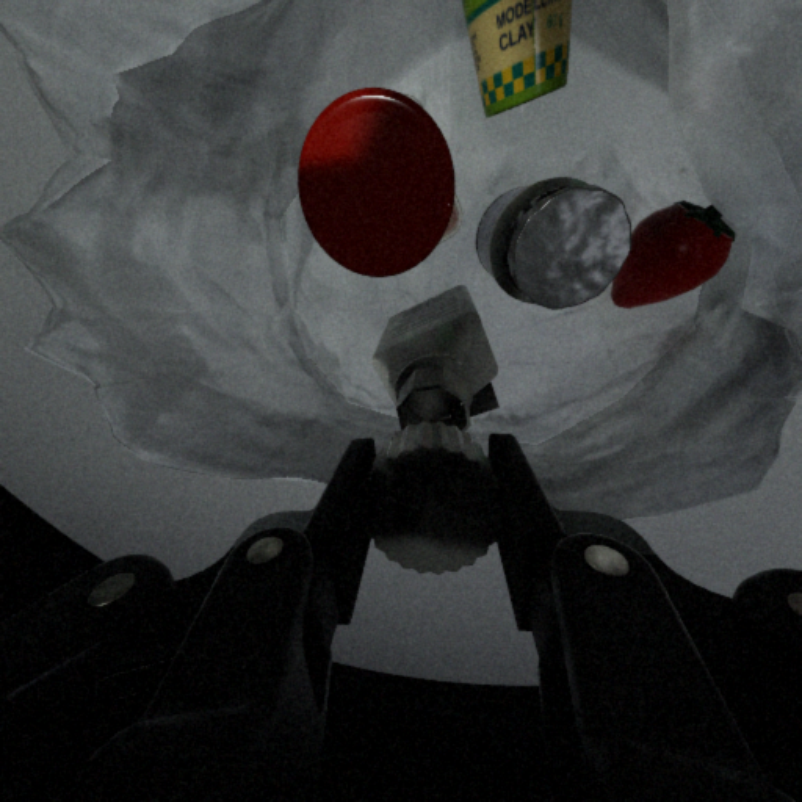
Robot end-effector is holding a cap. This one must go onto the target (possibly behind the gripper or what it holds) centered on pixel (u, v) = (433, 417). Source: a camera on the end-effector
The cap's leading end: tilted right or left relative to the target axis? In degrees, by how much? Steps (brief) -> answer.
Leading end at (431, 477)
10 mm back along its center line: (431, 494)
If it were straight, that would be at (430, 505)
The difference has a component of 0.3 px right
At about 3.99 px/mm, that's 0.3 / 3.99 = 0.1 mm
Its rear end leans asin(0.1 / 10) = 1° that way, so its leading end points left
So: left, 1°

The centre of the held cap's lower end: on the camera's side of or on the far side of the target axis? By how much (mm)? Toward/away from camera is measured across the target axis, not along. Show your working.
Leading end at (431, 477), target at (433, 417)
Gap along the axis ≈ 30.7 mm
Pushed straight on, it lands at (432, 417)
Its miss has a component of 0.5 px towards the camera
Scale that way ≈ 2.32 px/mm
Offset = 0.5 / 2.32 = 0.2 mm
So: camera's side, 0.2 mm

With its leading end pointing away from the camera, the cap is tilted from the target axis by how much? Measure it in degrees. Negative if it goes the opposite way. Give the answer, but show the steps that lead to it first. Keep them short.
If it were straight, the cap would be seen about 43° from end-on
It's seen about 25° from end-on
Its rear end leans 43 - 25 = 18° towards the camera, so its leading end points away from the camera
So: 18

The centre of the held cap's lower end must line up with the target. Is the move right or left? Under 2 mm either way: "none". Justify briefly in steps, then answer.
Leading end at (431, 477), target at (433, 417)
Gap along the axis ≈ 30.7 mm
Pushed straight on, it lands at (432, 417)
Its miss has a component of 1.9 px left
Scale that way ≈ 2.78 px/mm
Offset = 1.9 / 2.78 = 0.7 mm
So: none

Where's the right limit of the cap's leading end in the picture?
(491, 479)

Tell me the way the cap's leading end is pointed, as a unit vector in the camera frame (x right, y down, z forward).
[0.09, -0.21, 0.97]
